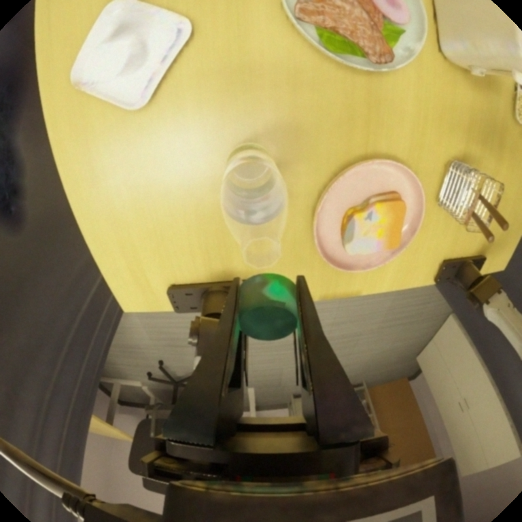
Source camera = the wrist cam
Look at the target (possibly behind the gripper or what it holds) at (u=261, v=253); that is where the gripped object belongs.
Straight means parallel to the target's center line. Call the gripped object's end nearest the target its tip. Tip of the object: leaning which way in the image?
Right
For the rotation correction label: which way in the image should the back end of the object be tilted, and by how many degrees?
Right, 5°
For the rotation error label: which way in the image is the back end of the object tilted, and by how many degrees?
Left, 5°
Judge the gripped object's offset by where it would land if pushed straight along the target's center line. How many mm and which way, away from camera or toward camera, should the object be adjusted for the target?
4 mm toward the camera.
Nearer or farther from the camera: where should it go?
nearer
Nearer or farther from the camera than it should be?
farther
